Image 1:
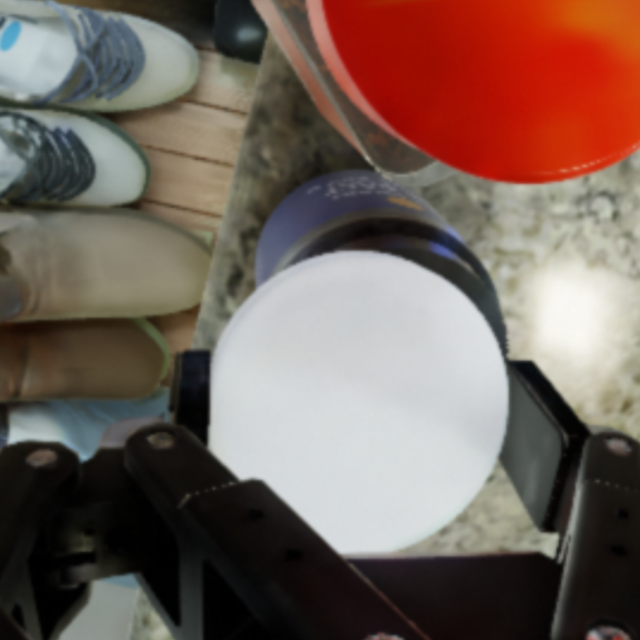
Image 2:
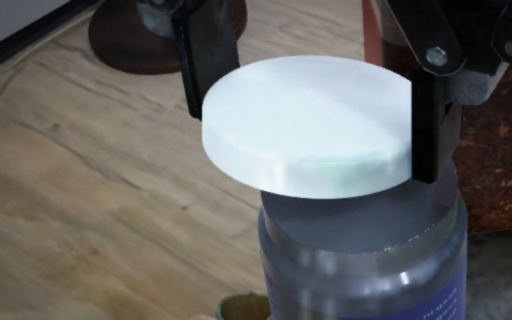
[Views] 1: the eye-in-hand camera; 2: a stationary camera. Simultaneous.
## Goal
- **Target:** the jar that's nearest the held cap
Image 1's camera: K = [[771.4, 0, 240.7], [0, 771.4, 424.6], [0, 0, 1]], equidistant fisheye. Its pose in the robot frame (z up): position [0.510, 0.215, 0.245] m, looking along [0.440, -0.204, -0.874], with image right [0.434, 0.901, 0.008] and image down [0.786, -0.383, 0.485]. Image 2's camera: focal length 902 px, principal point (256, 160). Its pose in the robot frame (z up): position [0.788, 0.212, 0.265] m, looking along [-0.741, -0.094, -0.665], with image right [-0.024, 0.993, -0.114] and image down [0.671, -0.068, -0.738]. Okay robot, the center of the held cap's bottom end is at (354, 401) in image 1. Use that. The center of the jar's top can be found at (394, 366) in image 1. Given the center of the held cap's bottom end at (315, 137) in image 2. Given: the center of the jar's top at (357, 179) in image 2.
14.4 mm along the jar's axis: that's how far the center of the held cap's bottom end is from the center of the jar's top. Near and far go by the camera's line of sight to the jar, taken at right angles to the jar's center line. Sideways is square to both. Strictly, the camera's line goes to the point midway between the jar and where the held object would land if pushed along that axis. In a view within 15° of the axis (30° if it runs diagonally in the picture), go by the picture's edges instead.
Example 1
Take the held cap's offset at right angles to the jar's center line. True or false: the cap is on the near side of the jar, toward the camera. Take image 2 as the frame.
False

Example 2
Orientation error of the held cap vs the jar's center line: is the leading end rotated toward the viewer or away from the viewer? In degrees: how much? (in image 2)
toward, 11°

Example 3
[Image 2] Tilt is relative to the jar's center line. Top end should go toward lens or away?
toward

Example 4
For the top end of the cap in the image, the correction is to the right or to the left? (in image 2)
left
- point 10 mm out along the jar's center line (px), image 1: (402, 385)
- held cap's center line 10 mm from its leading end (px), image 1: (362, 413)
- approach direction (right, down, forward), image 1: [-0.01, -0.49, 0.87]
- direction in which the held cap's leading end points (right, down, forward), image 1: [-0.02, -0.28, 0.96]
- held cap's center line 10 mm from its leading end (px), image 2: (317, 106)
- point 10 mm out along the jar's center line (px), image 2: (356, 153)
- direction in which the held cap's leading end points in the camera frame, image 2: [0.00, 0.86, 0.51]
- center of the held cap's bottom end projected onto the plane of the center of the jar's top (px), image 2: (319, 173)
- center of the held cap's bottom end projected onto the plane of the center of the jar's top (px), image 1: (346, 373)
